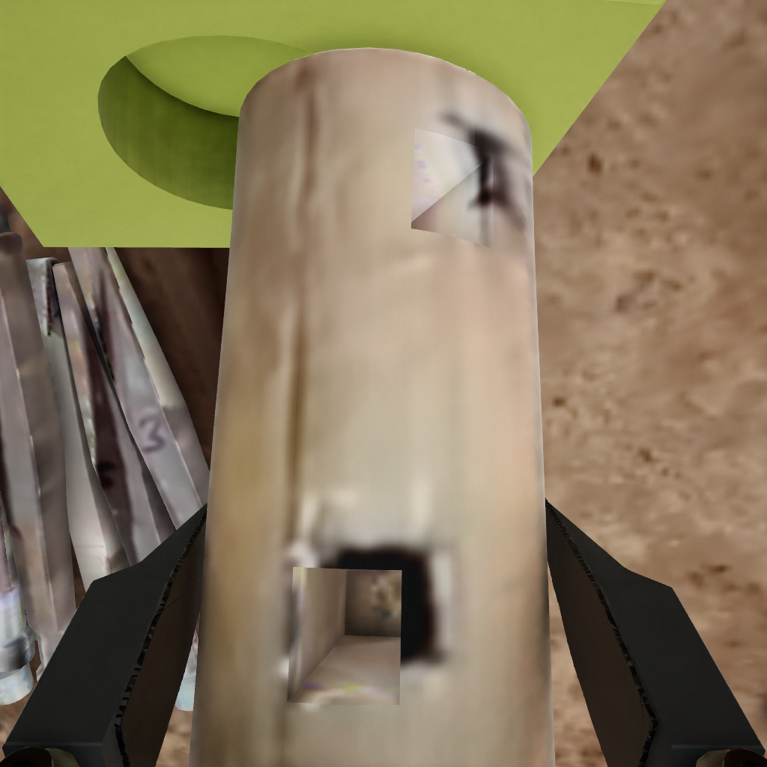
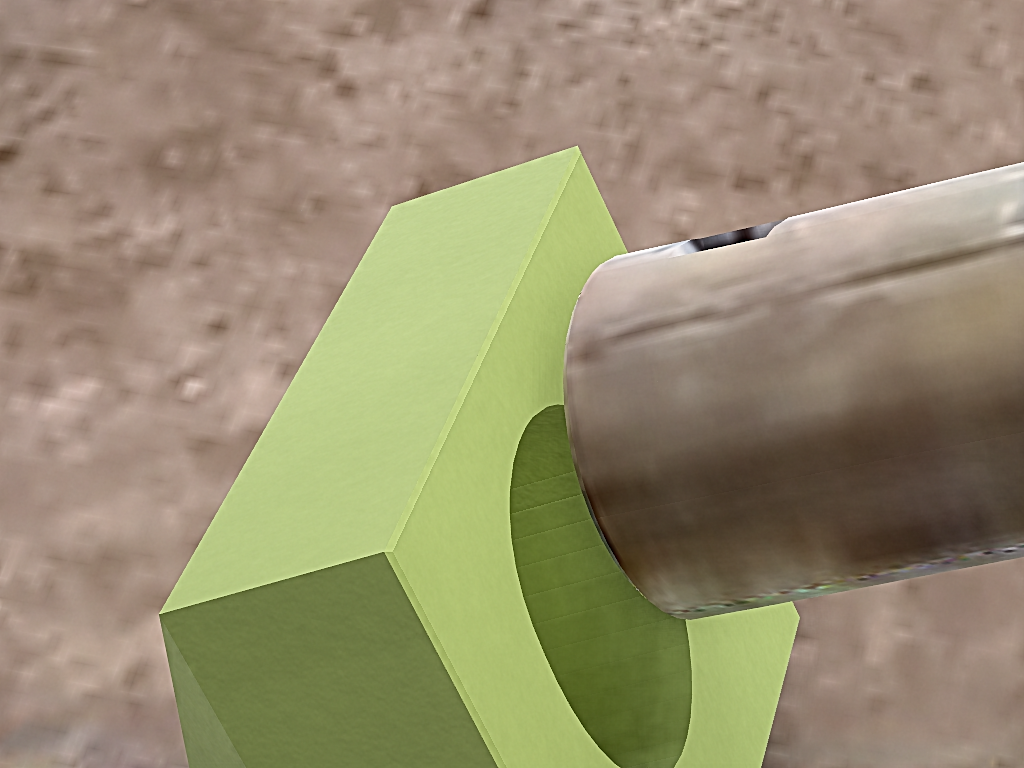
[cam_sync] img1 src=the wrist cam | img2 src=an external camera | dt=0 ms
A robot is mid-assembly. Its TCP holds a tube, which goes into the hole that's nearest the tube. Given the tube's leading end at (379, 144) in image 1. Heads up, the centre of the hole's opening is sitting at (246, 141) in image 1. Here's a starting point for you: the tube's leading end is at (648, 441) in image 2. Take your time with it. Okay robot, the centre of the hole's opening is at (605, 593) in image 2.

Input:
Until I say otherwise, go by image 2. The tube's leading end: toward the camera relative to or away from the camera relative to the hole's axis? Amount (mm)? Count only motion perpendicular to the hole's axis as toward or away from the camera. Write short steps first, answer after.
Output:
Image 2: leading end at (648, 441), hole at (605, 593)
Image 1: leading end at (379, 144), hole at (246, 141)
Let g be the gap along the axis, d the offset away from image 2's camera, and s the offset downward in image 2
s ≈ -22.7 mm
In image 2 it looks 13.7 mm out along the axis: 0.93 g + 0.38 d + 0.01 s = 13.7
In image 1 it looks 28.8 mm across the axis (right is positive): 0.88 d - 0.47 s = 28.8
Solving: g = 6.6 mm, d = 20.6 mm
Answer: 20.6 mm away

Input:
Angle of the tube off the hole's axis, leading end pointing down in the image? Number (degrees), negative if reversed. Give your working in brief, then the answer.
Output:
Leading end at (648, 441)
50 mm back along its center line: (919, 387)
If it were straight, that would be at (920, 364)
The difference has a component of 22.4 px down in the image
At about 6.08 px/mm, that's 22.4 / 6.08 = 3.7 mm
Its back end leans asin(3.7 / 50) = 4° that way, so its leading end points up in the image
Answer: -4

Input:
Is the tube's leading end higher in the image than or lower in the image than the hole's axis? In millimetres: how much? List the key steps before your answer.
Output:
Leading end at (648, 441), hole at (605, 593)
Gap along the axis ≈ 6.7 mm
Pushed straight in, it lands at (613, 451)
Its miss has a component of 134.8 px up in the image
Scale that way ≈ 5.93 px/mm
Offset = 134.8 / 5.93 = 22.7 mm
Answer: 22.7 mm higher

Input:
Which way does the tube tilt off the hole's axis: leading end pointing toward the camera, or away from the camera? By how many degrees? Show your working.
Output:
Leading end at (648, 441)
50 mm back along its center line: (919, 387)
If it were straight, that would be at (920, 364)
The difference has a component of 6.2 px toward the camera
At about 1.65 px/mm, that's 6.2 / 1.65 = 3.8 mm
Its back end leans asin(3.8 / 50) = 4° that way, so its leading end points away from the camera
Answer: 4° away
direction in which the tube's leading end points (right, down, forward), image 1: [0.02, -0.98, 0.21]
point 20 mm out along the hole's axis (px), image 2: (714, 564)
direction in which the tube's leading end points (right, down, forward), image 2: [-0.87, 0.19, 0.46]
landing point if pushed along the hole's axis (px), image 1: (377, 118)

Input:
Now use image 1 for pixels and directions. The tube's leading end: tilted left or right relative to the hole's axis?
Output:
right

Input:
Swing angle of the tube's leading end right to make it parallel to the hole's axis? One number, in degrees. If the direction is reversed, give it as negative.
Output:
-6

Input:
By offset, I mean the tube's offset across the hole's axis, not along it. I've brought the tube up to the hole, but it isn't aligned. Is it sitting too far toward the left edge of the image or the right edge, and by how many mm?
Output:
The right edge, 29.8 mm

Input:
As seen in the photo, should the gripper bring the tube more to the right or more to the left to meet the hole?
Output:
It should bring it more to the left.
